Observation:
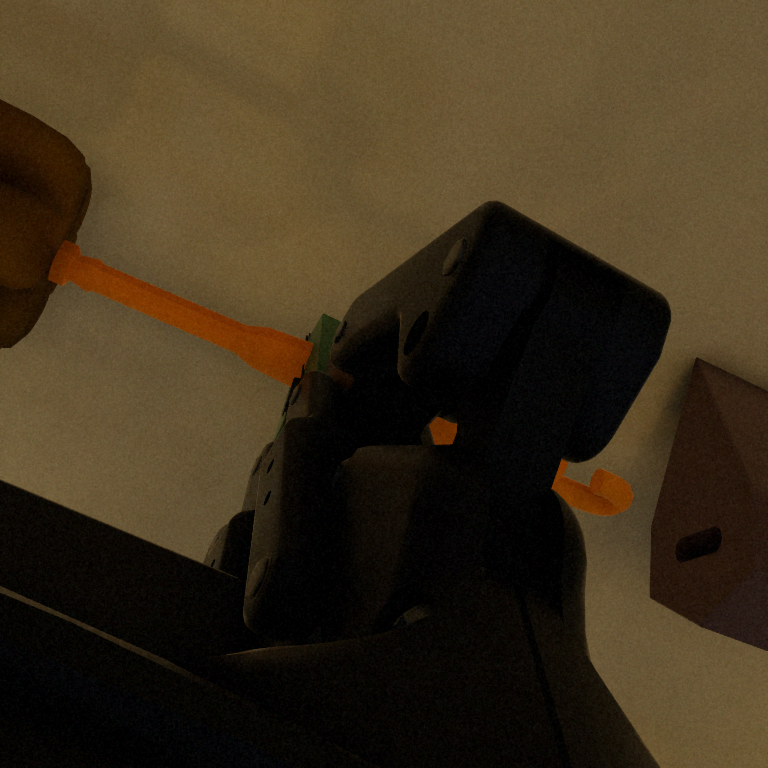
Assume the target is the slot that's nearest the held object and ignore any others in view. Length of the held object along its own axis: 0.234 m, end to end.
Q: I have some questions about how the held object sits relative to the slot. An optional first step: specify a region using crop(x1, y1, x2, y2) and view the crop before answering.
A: crop(488, 330, 768, 610)
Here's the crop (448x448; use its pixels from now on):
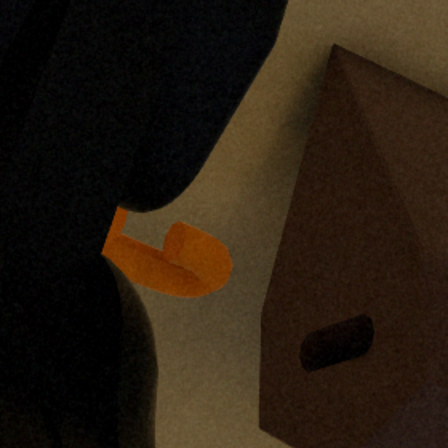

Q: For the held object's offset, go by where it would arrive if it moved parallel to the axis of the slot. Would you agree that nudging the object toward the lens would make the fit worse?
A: Yes

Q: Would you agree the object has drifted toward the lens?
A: Yes

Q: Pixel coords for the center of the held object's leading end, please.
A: (219, 280)

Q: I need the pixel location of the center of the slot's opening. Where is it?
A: (335, 343)

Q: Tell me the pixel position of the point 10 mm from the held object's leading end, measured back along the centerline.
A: (171, 259)

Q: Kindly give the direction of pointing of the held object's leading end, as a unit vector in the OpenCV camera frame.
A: [0.88, 0.39, 0.27]

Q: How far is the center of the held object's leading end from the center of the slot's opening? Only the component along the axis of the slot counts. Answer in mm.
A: 27 mm

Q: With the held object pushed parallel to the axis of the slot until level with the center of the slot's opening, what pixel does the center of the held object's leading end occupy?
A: (347, 331)
